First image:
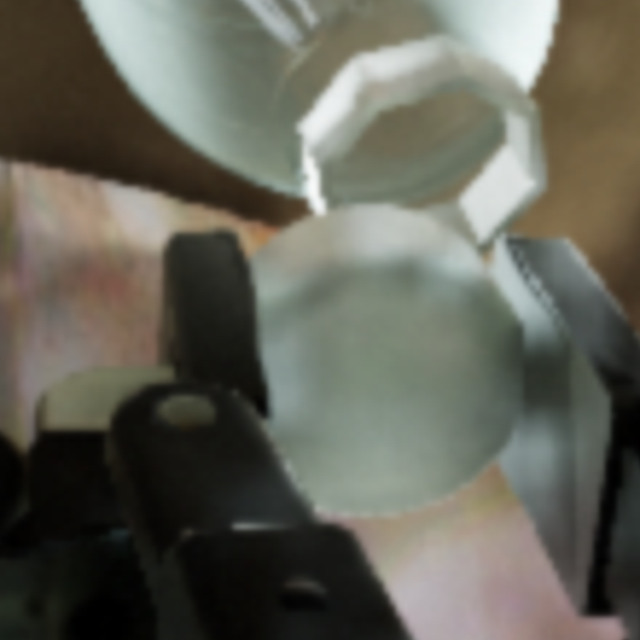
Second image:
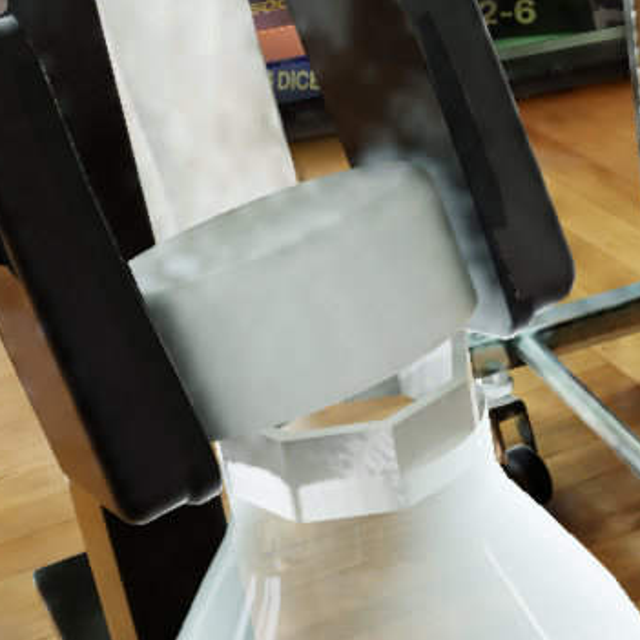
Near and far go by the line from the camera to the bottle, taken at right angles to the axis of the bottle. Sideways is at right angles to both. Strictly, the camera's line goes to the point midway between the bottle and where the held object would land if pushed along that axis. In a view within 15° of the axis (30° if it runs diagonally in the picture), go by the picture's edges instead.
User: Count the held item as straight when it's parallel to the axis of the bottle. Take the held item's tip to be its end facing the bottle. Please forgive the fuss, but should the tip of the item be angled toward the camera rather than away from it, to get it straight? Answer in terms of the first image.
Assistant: Yes
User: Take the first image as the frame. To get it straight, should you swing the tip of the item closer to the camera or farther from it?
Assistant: closer
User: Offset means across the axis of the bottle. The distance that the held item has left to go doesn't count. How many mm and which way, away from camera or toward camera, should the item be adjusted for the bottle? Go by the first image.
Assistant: 8.4 mm toward the camera.
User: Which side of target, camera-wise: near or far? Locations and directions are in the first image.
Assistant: Far.
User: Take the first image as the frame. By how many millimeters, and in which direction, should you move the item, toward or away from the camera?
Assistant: 8.4 mm toward the camera
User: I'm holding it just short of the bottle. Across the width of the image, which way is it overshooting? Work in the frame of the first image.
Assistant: To the left.
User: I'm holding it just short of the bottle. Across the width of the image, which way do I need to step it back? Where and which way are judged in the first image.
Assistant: To the right.
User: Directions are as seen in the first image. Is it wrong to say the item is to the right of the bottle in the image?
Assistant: Yes
